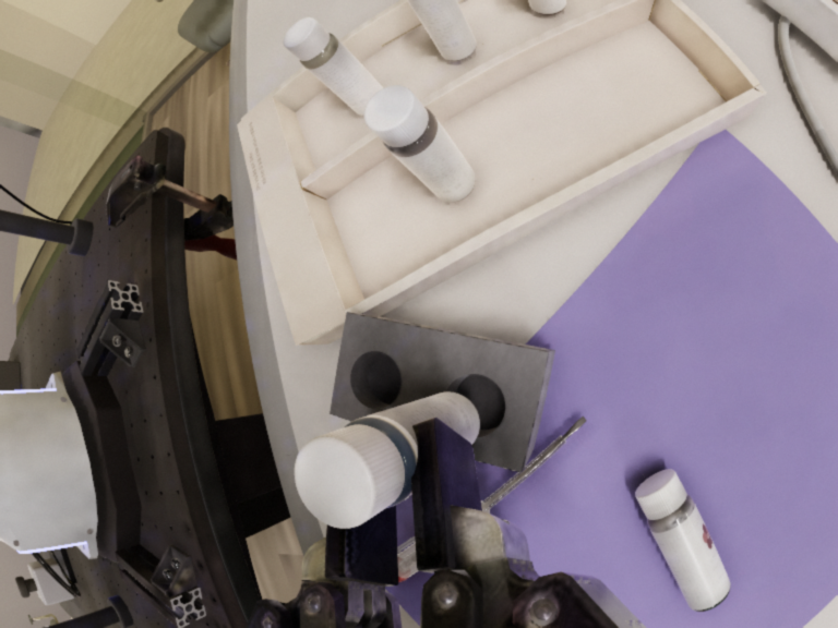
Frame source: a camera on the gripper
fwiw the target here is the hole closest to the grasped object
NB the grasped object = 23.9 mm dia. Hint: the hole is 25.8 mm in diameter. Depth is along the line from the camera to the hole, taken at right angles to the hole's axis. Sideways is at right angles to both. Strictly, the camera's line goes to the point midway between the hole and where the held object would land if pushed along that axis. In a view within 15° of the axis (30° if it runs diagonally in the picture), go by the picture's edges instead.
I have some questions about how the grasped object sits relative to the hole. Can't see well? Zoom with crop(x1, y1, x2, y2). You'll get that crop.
crop(320, 260, 570, 510)
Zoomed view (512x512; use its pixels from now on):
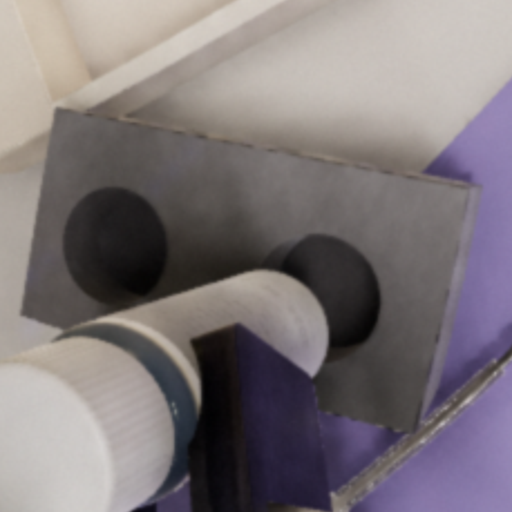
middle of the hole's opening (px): [315, 299]
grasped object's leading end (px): [269, 331]
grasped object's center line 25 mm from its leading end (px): [219, 359]
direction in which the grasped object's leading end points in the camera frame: [0.39, 0.07, 0.92]
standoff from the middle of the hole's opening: 9 mm
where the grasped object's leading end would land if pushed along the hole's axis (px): [284, 323]

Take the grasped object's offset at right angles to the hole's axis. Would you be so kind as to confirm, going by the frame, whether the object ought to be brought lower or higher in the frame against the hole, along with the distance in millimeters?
Higher, 1 mm

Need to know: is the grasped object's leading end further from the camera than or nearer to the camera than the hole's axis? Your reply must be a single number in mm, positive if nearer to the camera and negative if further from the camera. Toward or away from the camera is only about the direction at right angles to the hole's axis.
-8

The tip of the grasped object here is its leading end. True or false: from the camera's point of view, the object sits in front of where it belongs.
False
